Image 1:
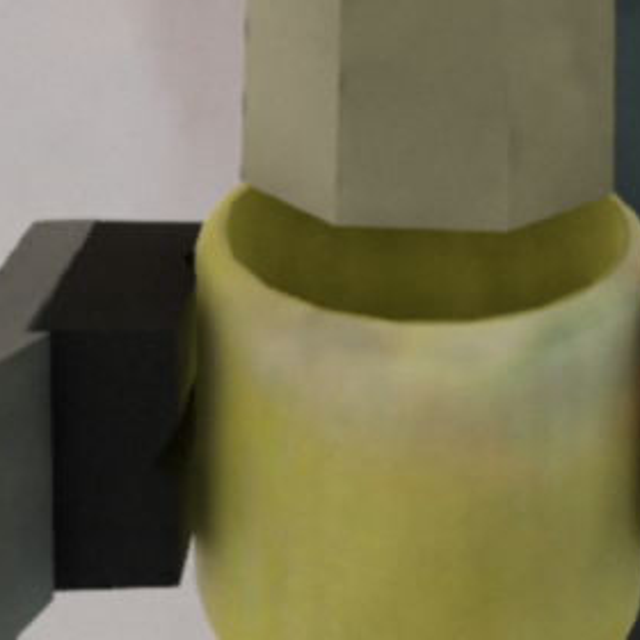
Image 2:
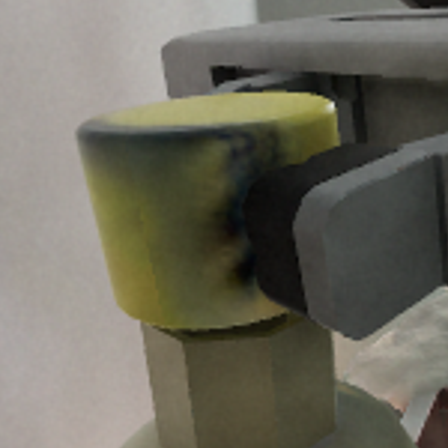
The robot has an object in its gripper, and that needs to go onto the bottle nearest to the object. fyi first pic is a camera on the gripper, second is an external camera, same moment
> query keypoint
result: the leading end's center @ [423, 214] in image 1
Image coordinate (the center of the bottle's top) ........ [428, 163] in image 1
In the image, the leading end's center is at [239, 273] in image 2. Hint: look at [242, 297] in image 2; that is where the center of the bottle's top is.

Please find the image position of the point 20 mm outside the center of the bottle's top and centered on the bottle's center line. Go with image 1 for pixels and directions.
[424, 438]
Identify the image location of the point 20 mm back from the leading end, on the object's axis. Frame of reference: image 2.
[217, 144]
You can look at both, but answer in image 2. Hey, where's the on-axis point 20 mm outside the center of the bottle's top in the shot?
[229, 169]
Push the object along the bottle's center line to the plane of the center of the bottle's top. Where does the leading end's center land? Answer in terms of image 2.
[242, 296]
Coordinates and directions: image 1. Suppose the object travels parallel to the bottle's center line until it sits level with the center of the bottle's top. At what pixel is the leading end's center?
[424, 163]
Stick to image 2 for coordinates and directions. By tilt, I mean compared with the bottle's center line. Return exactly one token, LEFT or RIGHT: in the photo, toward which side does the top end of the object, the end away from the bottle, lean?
LEFT
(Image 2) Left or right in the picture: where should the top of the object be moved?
Right
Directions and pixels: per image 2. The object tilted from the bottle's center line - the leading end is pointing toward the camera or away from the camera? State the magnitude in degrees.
away, 2.4°
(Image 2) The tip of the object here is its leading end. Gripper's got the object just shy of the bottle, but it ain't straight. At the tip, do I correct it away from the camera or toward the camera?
Toward
